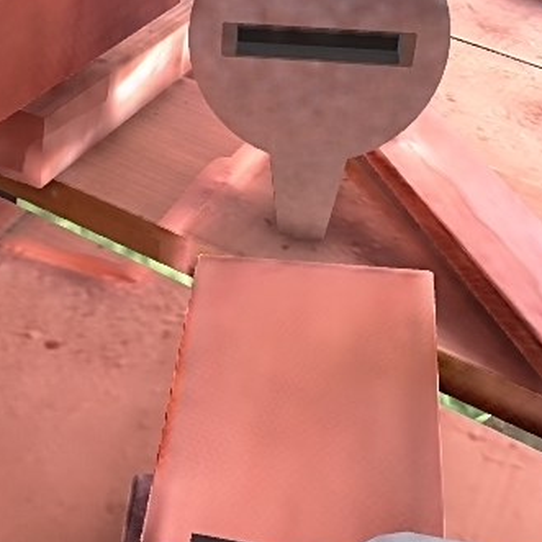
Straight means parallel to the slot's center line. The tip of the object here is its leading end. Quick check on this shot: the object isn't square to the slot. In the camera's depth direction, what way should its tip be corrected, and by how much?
Away from the camera, 5°
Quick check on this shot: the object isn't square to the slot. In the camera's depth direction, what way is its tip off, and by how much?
Toward the camera, 5°
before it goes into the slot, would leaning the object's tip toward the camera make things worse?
yes
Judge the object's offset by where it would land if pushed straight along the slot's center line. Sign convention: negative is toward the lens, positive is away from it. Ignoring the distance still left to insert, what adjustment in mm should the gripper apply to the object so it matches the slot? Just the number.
-10.0
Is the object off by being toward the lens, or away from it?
Away from the lens, 10.0 mm.
